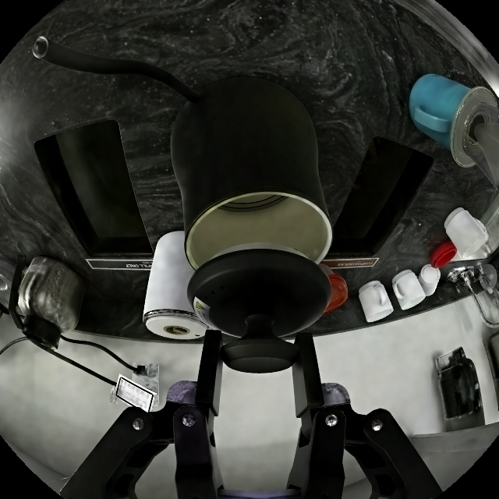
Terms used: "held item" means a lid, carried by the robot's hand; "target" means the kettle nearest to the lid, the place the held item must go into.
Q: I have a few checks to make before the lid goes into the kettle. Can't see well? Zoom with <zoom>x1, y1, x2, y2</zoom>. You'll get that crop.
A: <zoom>100, 110, 370, 380</zoom>
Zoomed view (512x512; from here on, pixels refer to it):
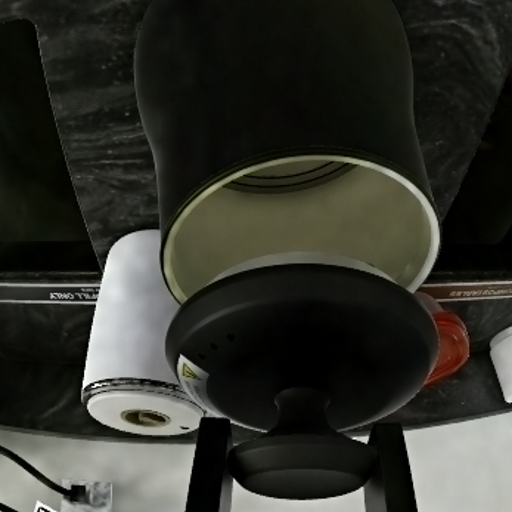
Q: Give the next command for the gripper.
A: Tilt the lid's back end 5.3° to the right and 7.5° further from the camera, pivoting on its leading end. Shift the lid 3.4 mm to the right and 19.1 mm nearer to the camera. Then push it straight in.
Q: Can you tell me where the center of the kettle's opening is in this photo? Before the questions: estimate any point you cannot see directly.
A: (304, 272)
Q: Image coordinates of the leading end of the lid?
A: (302, 334)
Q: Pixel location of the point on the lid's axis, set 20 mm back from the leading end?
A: (302, 391)
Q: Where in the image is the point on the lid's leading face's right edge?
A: (412, 325)
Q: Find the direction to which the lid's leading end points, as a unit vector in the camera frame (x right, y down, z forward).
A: [0.02, -0.68, 0.73]
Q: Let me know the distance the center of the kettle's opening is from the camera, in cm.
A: 11.5 cm
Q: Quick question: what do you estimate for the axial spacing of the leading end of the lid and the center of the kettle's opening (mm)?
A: 9.1 mm
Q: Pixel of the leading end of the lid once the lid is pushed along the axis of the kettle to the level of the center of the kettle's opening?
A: (298, 310)
